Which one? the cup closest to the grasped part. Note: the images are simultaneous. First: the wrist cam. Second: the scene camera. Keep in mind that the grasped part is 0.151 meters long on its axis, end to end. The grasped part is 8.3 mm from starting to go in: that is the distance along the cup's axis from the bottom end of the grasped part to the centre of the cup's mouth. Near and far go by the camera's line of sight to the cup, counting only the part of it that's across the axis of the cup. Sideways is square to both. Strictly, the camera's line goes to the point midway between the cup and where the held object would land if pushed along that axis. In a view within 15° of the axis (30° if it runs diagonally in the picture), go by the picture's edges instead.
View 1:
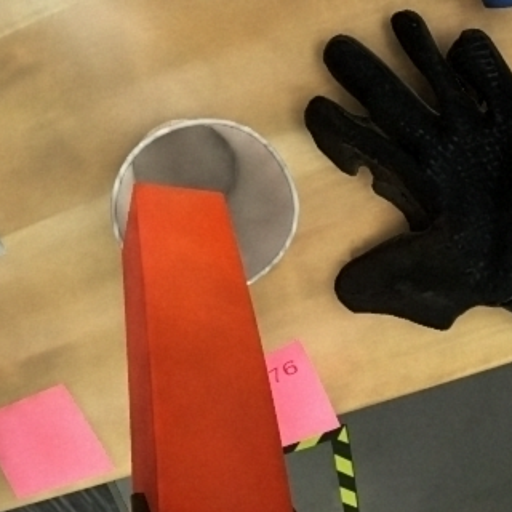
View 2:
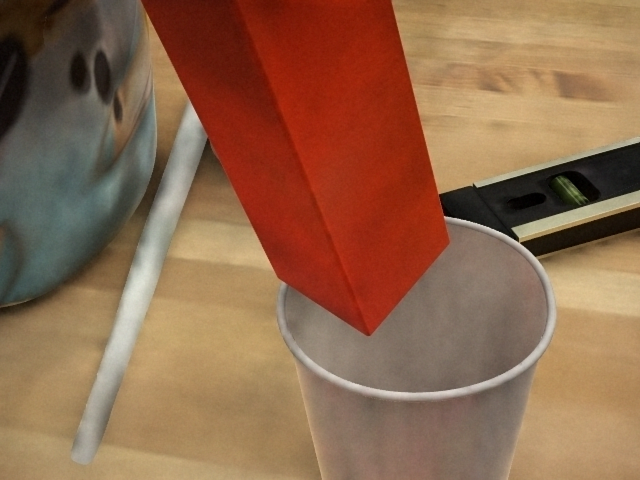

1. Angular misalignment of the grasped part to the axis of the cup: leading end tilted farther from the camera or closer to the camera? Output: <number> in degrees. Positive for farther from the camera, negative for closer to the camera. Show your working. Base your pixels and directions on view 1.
If it were straight, the grasped part would be seen about 18° from end-on
It's seen about 38° from end-on
Its rear end leans 38 - 18 = 20° farther from the camera, so its leading end points closer to the camera
So: -20

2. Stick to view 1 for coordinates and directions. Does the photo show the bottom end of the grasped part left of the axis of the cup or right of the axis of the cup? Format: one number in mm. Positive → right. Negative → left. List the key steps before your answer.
Leading end at (170, 223), cup at (207, 212)
Gap along the axis ≈ 8.3 mm
Pushed straight in, it lands at (168, 217)
Its miss has a component of 37.5 px left
Scale that way ≈ 2.39 px/mm
Offset = 37.5 / 2.39 = 15.7 mm
So: -15.7
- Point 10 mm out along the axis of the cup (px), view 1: (210, 218)
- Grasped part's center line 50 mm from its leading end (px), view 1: (183, 311)
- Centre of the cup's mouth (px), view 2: (415, 297)
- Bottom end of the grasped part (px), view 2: (363, 260)
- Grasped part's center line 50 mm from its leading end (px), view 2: (323, 153)
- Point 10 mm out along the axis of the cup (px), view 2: (416, 270)
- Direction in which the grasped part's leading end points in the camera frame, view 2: [0.23, 0.55, 0.81]
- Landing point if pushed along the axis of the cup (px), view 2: (364, 282)

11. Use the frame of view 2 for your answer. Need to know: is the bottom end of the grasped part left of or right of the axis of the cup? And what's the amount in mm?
Left, 14.7 mm

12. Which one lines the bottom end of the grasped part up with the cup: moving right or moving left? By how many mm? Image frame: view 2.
Right, 14.7 mm
